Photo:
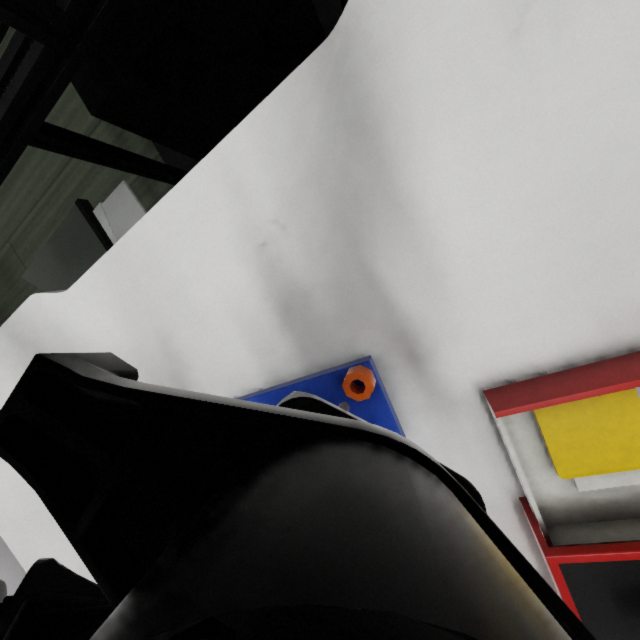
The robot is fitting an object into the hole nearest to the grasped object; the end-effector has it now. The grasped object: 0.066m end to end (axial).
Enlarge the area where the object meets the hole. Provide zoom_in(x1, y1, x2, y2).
zoom_in(300, 350, 400, 450)
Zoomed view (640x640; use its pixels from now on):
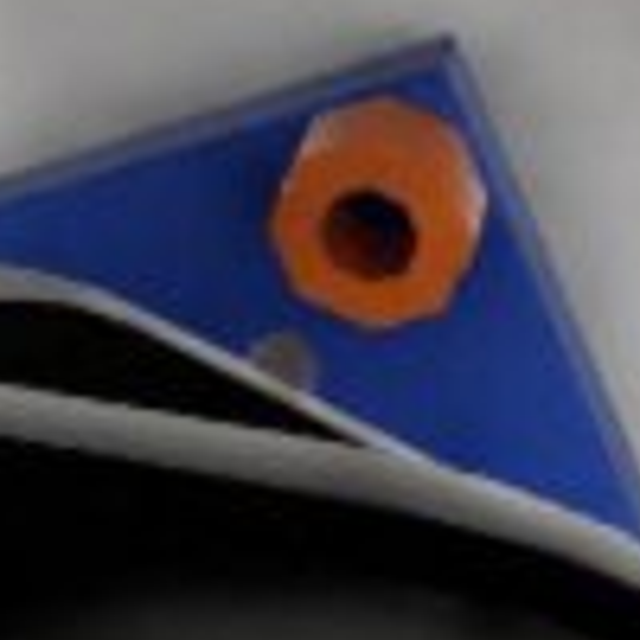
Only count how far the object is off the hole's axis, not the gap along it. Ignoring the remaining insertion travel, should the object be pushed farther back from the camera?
No.
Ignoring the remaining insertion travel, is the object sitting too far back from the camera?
Yes.
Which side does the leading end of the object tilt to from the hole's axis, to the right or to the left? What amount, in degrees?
Unclear from this view: somewhere between 17 deg left and 11 deg right. A closer look or another angle would help.
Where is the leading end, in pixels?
(287, 345)
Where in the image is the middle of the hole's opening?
(368, 235)
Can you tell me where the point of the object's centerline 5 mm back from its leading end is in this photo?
(279, 372)
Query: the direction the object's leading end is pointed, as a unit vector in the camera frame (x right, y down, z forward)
[0.24, -0.24, 0.94]
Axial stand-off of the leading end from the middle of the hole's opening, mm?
10.8 mm
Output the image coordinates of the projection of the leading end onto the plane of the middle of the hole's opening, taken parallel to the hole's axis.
(308, 293)
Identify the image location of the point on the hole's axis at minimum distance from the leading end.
(350, 285)
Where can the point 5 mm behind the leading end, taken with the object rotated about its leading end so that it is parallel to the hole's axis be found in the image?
(276, 371)
